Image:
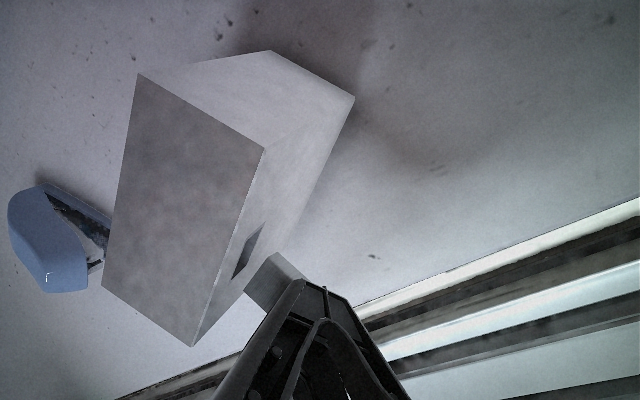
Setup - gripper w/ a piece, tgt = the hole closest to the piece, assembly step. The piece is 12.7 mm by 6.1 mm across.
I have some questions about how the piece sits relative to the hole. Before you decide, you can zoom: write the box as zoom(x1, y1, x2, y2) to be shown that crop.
zoom(180, 190, 310, 320)
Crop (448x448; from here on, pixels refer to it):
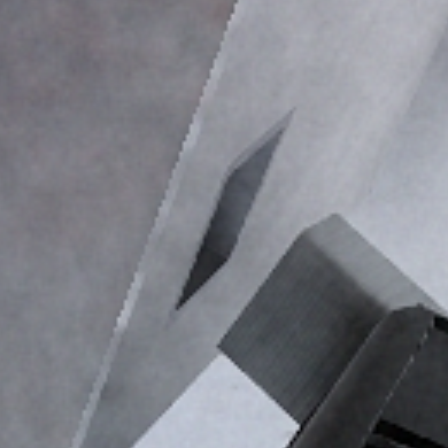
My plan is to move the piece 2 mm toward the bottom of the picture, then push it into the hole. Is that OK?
Not yet. That move goes the wrong way. Swing the piece's back end 10 deg toward the top of the picture, pivoting on its leading end. Turn it 15 deg anticlockwise, as seen from its back end. Move the piece 2 mm toward the top of the picture. Then guide it straight in.
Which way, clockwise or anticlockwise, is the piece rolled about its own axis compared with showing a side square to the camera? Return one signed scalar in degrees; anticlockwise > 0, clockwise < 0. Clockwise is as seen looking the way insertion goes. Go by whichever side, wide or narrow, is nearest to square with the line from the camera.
30
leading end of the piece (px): (275, 280)
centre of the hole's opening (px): (228, 220)
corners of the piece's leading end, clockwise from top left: (301, 230), (336, 212), (251, 326), (213, 349)
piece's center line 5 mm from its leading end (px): (322, 323)
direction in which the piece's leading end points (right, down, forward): [-0.75, -0.64, 0.19]
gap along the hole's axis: 6 mm
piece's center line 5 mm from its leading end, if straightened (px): (328, 314)
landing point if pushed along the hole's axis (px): (214, 241)
